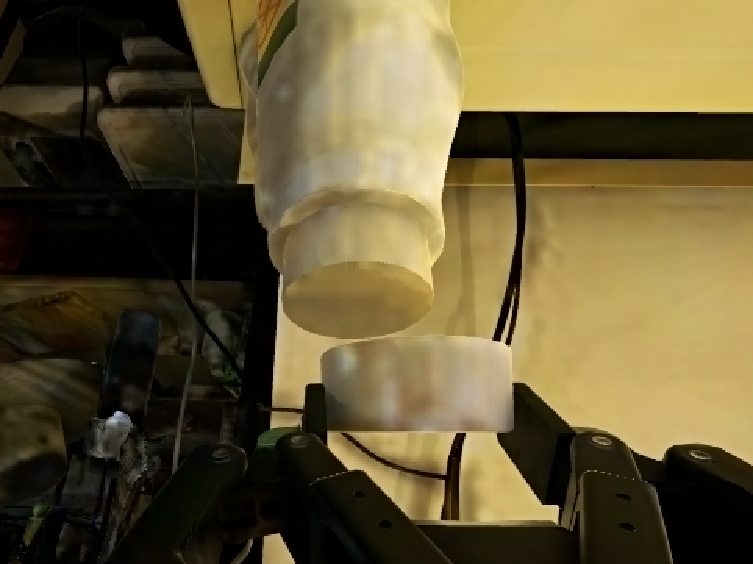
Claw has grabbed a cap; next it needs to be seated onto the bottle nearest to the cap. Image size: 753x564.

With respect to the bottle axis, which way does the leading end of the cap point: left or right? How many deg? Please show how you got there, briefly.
Leading end at (411, 352)
20 mm back along its center line: (413, 412)
If it were straight, that would be at (416, 409)
The difference has a component of 2.1 px left
At about 3.14 px/mm, that's 2.1 / 3.14 = 0.7 mm
Its tail end leans asin(0.7 / 20) = 2° that way, so its leading end points right
So: right, 2 degrees
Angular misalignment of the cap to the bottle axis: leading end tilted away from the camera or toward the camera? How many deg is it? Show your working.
If it were straight, the cap would be seen about 65° from end-on
It's seen about 81° from end-on
Its tail end leans 81 - 65 = 16° away from the camera, so its leading end points toward the camera
So: toward, 16 degrees
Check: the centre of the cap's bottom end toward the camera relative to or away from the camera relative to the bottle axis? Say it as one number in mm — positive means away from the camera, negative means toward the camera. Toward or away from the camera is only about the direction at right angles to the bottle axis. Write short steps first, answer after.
Leading end at (411, 352), bottle at (356, 305)
Gap along the axis ≈ 21.9 mm
Pushed straight on, it lands at (407, 297)
Its miss has a component of 4.5 px toward the camera
Scale that way ≈ 1.42 px/mm
Offset = 4.5 / 1.42 = 3.2 mm
So: -3.2
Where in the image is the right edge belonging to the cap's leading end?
(508, 350)
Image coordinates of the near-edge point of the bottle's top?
(349, 261)
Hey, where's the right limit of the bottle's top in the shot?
(434, 299)
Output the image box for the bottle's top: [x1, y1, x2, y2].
[282, 261, 432, 339]
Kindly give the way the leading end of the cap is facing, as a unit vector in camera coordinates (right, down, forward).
[0.00, -0.99, 0.15]
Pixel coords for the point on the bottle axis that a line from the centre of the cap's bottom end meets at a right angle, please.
(358, 359)
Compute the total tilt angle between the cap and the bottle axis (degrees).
16 degrees
